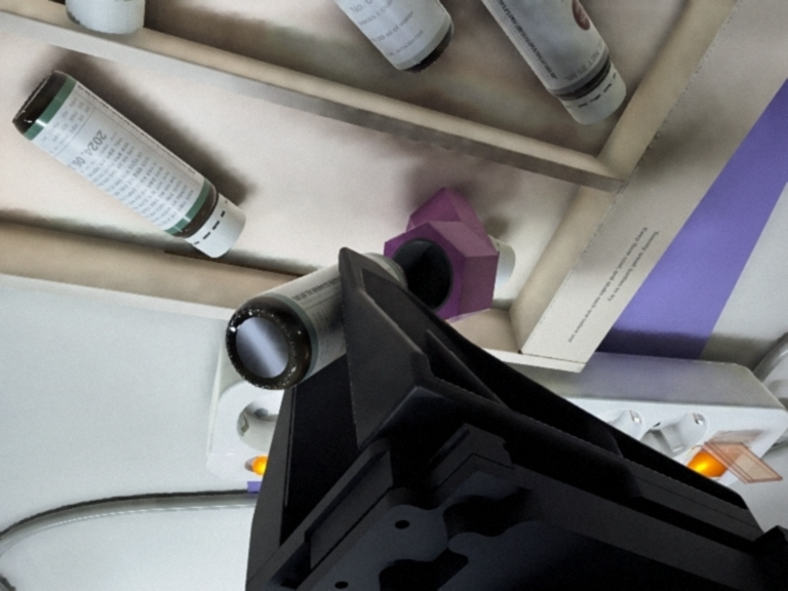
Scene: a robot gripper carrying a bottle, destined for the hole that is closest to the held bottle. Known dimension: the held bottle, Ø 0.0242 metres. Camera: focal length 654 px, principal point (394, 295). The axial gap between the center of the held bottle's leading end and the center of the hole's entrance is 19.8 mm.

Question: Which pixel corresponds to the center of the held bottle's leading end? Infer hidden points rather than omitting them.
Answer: (385, 282)
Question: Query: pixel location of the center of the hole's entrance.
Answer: (419, 277)
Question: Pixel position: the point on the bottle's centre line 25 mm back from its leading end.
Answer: (350, 301)
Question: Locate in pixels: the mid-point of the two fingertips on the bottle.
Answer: (339, 285)
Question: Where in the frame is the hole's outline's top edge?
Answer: (416, 241)
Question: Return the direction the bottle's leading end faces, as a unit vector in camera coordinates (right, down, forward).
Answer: [0.42, -0.24, 0.88]
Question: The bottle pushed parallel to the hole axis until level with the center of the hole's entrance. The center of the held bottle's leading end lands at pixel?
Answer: (419, 279)
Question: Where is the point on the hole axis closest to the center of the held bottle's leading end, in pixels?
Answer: (386, 280)
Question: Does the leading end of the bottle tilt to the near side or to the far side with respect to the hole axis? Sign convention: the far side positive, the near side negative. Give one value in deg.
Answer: 9.6
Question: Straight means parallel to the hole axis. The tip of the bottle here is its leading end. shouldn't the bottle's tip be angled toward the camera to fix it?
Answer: yes
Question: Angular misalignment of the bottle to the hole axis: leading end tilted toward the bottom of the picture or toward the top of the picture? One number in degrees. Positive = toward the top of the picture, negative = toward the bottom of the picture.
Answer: 10.3
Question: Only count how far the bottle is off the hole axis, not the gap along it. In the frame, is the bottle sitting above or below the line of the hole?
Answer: Below
